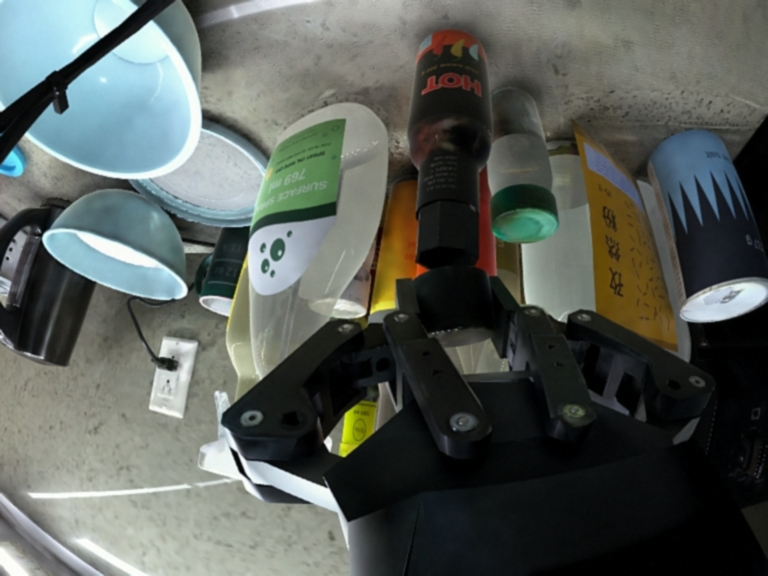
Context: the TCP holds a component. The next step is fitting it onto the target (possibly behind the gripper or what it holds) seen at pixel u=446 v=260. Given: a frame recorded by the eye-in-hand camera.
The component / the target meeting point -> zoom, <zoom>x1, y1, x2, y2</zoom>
<zoom>360, 200, 510, 350</zoom>
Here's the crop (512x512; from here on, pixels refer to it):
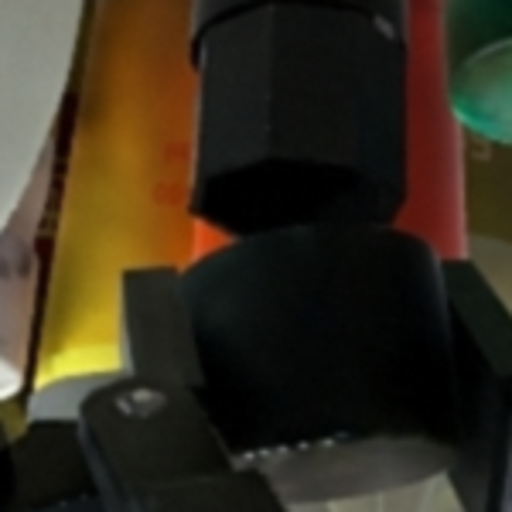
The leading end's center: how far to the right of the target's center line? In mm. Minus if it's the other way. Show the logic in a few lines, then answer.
Leading end at (306, 278), target at (294, 205)
Gap along the axis ≈ 9.6 mm
Pushed straight on, it lands at (308, 210)
Its miss has a component of 14.1 px to the right
Scale that way ≈ 7.74 px/mm
Offset = 14.1 / 7.74 = 1.8 mm
=> 1.8
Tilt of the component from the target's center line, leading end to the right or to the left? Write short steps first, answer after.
Leading end at (306, 278)
20 mm back along its center line: (324, 431)
If it were straight, that would be at (299, 431)
The difference has a component of 25.0 px to the right
At about 8.22 px/mm, that's 25.0 / 8.22 = 3.0 mm
Its back end leans asin(3.0 / 20) = 9° that way, so its leading end points to the left
=> Left
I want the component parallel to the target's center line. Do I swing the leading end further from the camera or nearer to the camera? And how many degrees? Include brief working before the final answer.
Leading end at (306, 278)
20 mm back along its center line: (324, 431)
If it were straight, that would be at (299, 431)
The difference has a component of 1.0 px further from the camera
At about 2.32 px/mm, that's 1.0 / 2.32 = 0.4 mm
Its back end leans asin(0.4 / 20) = 1° that way, so its leading end points nearer to the camera
=> 1 degree further
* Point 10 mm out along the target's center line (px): (292, 276)
